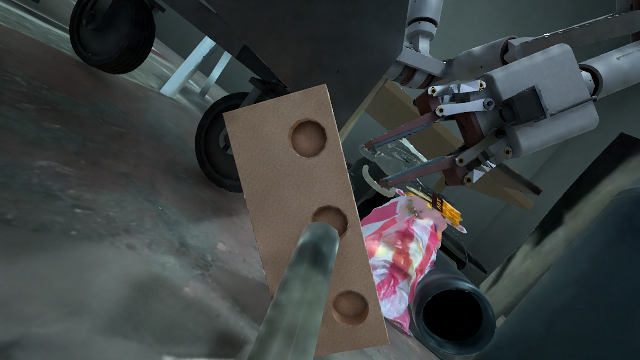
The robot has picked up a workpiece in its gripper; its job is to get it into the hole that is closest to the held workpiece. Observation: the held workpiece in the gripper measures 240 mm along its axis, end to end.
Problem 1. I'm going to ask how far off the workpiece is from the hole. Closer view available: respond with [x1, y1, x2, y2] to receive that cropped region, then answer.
[190, 120, 430, 360]
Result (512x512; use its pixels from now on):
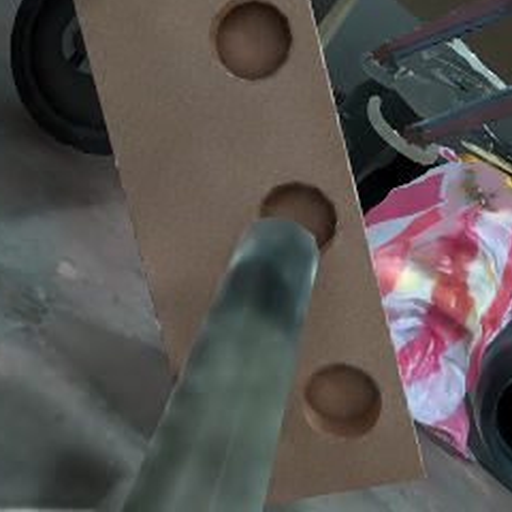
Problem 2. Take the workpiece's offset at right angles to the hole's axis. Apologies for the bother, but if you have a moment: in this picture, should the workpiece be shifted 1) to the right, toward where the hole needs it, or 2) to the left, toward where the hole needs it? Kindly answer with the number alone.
1
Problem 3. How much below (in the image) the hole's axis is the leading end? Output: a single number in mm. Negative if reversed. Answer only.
1
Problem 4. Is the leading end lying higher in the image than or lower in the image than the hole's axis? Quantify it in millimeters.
lower, 1 mm
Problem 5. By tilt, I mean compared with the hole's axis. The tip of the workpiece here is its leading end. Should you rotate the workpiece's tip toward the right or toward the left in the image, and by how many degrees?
Toward the left, 8.0°
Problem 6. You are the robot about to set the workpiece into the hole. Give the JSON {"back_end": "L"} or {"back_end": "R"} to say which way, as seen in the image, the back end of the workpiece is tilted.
{"back_end": "L"}
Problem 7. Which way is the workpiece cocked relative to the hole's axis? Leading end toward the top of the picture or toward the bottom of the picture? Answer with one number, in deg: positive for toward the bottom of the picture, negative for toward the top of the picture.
-23.6
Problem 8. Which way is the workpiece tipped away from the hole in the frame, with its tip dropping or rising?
rising
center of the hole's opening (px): (295, 223)
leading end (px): (280, 246)
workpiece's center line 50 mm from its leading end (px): (238, 364)
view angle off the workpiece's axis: 41.9°
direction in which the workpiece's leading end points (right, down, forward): [0.24, -0.46, 0.85]
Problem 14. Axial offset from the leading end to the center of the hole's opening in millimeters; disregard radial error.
Can't tell exactly when looking along the axis: roughly 15 to 39 mm. A side view would help.
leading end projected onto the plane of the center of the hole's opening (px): (289, 224)
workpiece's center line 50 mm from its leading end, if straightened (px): (261, 299)
